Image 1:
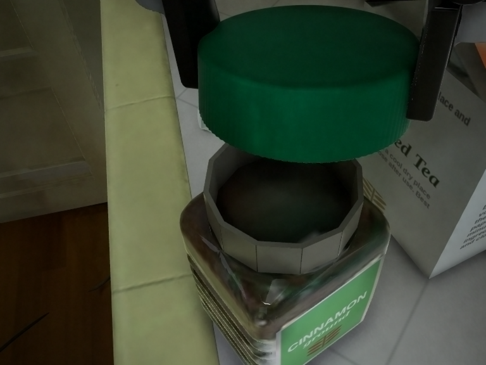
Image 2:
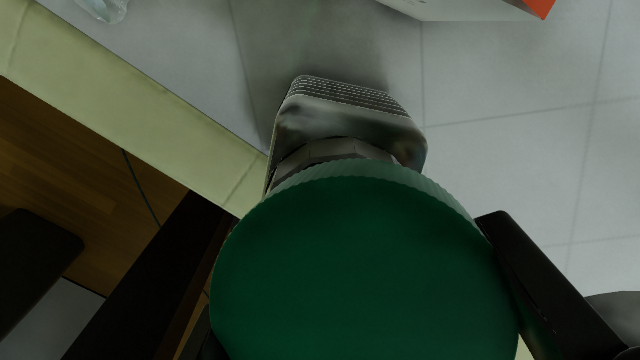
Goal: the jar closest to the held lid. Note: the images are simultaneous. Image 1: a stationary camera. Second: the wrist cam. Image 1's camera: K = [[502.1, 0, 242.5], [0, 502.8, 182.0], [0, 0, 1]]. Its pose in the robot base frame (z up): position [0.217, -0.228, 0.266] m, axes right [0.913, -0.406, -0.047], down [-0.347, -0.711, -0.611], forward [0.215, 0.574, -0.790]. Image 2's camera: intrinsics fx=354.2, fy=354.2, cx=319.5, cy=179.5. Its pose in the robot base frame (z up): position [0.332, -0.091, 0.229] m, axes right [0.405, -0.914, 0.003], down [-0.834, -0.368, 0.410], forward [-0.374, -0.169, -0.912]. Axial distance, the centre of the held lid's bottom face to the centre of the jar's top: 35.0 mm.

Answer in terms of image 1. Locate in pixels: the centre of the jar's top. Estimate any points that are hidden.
[283, 179]

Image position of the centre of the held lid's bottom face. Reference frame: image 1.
[303, 104]

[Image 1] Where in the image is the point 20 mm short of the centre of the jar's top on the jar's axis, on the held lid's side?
[284, 143]

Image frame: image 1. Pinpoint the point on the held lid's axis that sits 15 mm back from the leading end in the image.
[306, 59]

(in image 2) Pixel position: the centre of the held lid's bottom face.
[357, 280]

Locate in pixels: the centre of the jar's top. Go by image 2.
[340, 230]

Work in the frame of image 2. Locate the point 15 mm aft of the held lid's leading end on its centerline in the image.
[354, 312]

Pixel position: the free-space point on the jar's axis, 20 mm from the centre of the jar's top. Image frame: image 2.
[344, 264]

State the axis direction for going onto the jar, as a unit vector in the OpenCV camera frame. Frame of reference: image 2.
[0.00, -0.41, 0.91]

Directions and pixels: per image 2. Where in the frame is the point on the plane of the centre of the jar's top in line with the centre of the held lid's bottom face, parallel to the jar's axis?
[347, 215]

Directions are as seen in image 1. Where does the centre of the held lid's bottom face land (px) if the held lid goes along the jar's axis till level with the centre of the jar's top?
[298, 172]

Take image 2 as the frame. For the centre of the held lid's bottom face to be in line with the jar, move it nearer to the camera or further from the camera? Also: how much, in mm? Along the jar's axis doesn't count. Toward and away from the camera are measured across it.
Further, 6 mm

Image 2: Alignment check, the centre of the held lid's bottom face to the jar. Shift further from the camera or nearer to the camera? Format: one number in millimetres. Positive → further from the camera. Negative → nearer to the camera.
+6

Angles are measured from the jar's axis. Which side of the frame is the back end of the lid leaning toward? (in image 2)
Left

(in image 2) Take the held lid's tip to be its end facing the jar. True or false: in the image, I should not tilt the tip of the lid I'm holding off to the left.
False

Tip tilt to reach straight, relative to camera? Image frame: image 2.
14° toward the camera.

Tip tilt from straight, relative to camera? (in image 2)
14° away from the camera.

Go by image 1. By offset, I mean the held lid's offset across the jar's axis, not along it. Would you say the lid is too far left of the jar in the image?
No

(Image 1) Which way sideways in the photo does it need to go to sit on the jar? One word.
left
